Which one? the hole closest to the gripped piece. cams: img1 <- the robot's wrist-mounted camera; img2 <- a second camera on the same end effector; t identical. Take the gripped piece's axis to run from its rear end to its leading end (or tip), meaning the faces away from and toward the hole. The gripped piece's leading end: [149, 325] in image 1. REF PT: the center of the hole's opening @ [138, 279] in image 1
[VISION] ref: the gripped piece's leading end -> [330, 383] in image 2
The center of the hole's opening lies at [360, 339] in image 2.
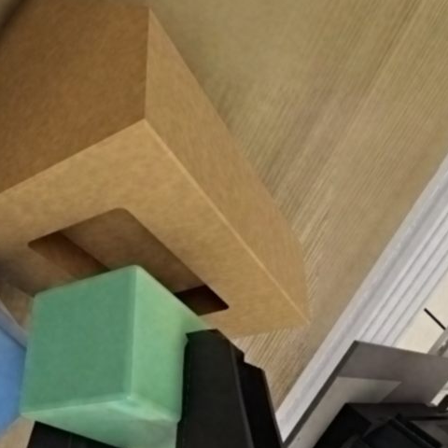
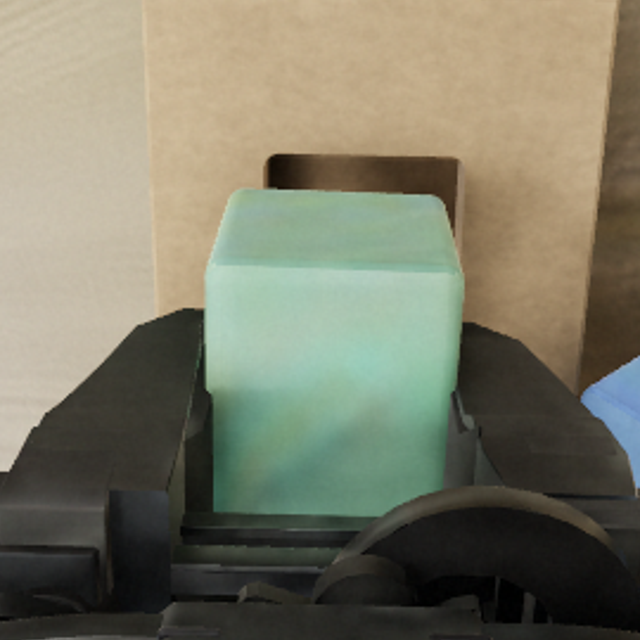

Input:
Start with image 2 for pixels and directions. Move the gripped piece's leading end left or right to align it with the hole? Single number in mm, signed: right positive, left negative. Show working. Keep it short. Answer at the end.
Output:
Leading end at [330, 383], hole at [360, 339]
Gap along the axis ≈ 15.4 mm
Pushed straight in, it lands at [332, 339]
Its miss has a component of 28.2 px left
Scale that way ≈ 6.37 px/mm
Offset = 28.2 / 6.37 = 4.4 mm
Answer: 4.4

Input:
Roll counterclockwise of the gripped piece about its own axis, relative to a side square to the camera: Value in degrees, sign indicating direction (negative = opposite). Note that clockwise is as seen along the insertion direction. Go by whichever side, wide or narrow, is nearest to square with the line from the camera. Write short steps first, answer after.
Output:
Across its leading end, its midline runs from [228, 379] to [432, 387]
Square to the camera, that would run from [228, 380] to [432, 386]
So it's rolled about 0°
Answer: 0
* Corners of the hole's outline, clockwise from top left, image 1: [24, 244], [120, 204], [231, 308], [149, 327]
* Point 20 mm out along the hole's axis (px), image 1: [135, 344]
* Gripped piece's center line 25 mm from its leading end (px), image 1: [146, 418]
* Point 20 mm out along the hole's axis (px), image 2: [361, 397]
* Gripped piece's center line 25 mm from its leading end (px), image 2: [327, 473]
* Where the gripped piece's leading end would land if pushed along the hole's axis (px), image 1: [151, 274]

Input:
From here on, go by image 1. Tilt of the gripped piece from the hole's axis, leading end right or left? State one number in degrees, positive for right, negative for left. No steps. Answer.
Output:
0
